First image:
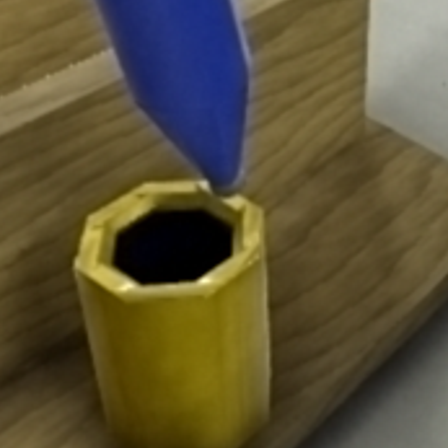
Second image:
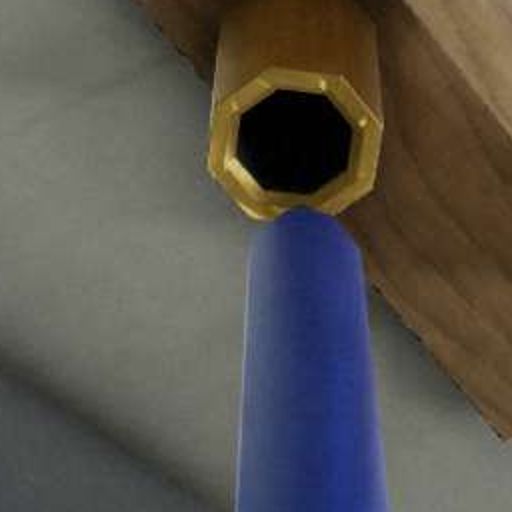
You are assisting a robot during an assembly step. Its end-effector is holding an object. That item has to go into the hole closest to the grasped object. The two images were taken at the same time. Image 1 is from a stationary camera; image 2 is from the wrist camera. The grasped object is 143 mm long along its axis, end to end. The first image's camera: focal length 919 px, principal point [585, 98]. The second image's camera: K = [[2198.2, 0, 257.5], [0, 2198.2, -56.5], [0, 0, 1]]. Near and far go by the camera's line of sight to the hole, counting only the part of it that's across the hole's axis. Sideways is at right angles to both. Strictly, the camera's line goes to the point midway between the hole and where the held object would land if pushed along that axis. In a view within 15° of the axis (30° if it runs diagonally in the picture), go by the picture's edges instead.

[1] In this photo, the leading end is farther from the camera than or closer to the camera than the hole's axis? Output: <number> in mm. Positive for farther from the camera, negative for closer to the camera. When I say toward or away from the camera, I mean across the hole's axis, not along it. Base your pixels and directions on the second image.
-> 6
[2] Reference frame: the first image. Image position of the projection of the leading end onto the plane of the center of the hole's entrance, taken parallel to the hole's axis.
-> [232, 223]
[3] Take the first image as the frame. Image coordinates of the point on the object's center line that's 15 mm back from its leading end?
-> [192, 77]
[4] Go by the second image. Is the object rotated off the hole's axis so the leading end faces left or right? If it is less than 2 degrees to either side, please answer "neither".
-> neither
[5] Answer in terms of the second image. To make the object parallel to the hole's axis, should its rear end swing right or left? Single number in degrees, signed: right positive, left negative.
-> 0
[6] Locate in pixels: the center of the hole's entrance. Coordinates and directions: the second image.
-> [294, 147]
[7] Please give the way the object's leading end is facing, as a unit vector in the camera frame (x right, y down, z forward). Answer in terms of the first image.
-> [-0.01, 0.78, 0.63]
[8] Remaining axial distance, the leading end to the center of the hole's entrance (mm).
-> 4 mm
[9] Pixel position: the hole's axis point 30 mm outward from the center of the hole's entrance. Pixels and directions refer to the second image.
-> [294, 293]
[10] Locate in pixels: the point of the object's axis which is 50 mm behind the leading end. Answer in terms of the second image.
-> [307, 405]
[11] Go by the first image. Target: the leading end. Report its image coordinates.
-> [230, 194]
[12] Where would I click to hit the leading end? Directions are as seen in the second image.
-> [301, 217]
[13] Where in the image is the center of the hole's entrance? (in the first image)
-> [173, 236]
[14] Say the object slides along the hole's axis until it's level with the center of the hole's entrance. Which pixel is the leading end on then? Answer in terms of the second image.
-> [301, 199]
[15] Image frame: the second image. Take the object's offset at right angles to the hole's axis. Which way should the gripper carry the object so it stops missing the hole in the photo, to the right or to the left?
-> It should carry it to the left.
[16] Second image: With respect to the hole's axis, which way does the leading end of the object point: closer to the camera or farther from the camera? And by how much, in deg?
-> Farther, 10 degrees
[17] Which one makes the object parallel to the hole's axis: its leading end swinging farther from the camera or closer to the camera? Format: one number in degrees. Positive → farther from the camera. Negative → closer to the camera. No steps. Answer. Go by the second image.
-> -10
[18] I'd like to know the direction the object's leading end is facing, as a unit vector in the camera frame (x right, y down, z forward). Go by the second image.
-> [0.01, -0.16, 0.99]
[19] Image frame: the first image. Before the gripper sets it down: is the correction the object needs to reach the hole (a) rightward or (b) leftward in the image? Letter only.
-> b
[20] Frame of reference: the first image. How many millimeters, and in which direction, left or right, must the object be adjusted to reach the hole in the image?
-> 6 mm, left
